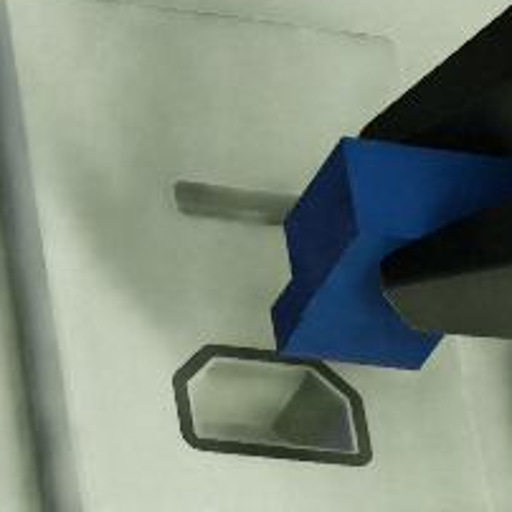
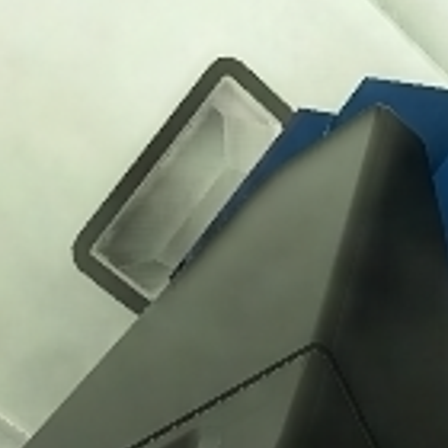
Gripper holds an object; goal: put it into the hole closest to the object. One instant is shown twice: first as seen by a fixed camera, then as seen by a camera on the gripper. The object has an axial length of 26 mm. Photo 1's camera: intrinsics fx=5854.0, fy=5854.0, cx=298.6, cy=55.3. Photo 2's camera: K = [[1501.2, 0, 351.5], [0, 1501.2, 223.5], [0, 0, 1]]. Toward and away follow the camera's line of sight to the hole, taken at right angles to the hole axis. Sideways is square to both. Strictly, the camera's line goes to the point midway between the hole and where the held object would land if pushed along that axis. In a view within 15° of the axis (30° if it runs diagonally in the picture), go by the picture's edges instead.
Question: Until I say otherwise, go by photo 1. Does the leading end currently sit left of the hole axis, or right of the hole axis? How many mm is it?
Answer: right, 2.0 mm
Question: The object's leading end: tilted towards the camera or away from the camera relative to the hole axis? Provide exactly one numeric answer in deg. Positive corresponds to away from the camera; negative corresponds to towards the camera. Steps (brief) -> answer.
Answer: If it were straight, the object would be seen about 43° from end-on
It's seen about 42° from end-on
Its tail end leans 43 - 42 = 1° towards the camera, so its leading end points away from the camera
Final answer: 1
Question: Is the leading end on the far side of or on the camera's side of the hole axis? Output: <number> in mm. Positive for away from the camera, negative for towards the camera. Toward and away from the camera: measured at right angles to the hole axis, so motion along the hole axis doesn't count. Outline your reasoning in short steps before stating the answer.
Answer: Photo 1: leading end at [343, 332], hole at [270, 403]
Photo 2: leading end at [270, 223], hole at [203, 199]
Let g be the gap along the axis, d the offset away from photo 1's camera, and s the offset to the right in photo 1
s ≈ 2.0 mm
In photo 1 it looks 10.7 mm out along the axis: 0.67 g + 0.75 d = 10.7
In photo 2 it looks -0.1 mm across the axis (down is positive): 0.83 d + 0.56 s = -0.1
Solving: g = 17.6 mm, d = -1.5 mm
Final answer: -1.5
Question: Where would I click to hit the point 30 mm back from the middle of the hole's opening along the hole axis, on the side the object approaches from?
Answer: [379, 249]
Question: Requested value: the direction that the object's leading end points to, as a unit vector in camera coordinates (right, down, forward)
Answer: [-0.39, 0.58, 0.72]
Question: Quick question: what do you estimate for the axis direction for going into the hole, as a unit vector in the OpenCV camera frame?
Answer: [-0.39, 0.59, 0.71]
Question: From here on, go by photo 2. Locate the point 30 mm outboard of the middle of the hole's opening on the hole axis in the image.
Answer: [376, 262]
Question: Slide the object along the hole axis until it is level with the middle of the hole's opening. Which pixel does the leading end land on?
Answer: [179, 190]
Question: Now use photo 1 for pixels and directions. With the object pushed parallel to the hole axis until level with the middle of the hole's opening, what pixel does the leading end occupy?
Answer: [279, 421]
